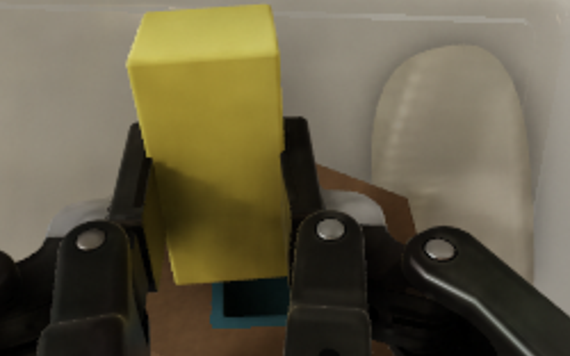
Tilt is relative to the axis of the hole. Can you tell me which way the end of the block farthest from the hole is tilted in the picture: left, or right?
Left
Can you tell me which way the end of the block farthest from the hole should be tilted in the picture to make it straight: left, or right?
Right
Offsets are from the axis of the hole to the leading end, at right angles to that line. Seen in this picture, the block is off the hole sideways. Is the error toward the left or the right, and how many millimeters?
Toward the left, 14.5 mm
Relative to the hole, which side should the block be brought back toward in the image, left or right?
Right
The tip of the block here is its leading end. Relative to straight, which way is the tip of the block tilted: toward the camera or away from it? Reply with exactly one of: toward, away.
toward
